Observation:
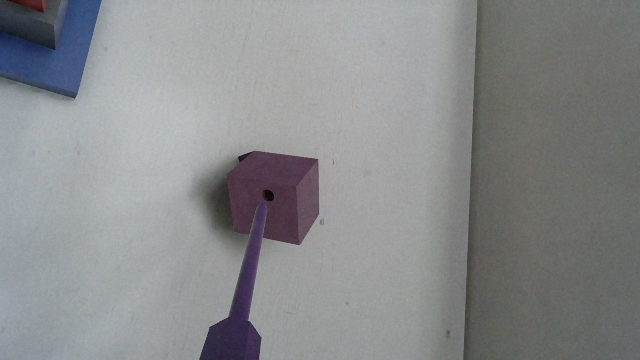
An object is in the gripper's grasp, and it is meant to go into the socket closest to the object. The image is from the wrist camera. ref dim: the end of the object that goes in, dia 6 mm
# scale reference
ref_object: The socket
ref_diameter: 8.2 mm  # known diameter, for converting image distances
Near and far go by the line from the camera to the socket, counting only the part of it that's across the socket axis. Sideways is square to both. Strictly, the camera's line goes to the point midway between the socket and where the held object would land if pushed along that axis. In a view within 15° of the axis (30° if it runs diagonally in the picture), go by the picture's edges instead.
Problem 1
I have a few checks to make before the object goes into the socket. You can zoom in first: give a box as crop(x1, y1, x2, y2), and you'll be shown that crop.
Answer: crop(210, 160, 310, 260)
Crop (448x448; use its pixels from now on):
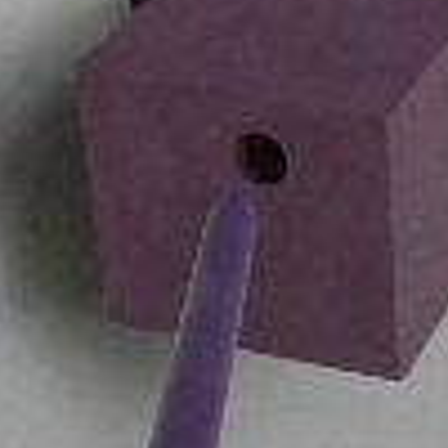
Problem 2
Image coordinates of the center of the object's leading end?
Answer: [239, 188]
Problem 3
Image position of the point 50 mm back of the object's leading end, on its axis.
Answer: [205, 342]
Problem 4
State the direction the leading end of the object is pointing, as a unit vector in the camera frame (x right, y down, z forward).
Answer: [-0.07, -0.25, 0.97]
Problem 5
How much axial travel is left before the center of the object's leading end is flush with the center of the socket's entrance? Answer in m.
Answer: 0.0124 m
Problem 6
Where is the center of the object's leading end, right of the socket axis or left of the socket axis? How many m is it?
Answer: right, 0.0006 m
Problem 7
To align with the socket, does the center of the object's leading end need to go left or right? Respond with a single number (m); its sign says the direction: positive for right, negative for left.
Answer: -0.0006
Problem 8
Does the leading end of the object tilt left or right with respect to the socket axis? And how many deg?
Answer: left, 9 deg
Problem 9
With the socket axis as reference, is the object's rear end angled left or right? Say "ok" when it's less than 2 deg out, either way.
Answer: right
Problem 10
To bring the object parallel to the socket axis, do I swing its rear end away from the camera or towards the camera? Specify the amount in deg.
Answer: away, 25 deg
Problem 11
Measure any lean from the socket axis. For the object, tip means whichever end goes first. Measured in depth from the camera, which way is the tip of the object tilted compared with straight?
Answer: Away from the camera
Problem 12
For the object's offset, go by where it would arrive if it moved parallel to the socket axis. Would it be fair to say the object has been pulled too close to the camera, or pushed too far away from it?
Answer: pulled
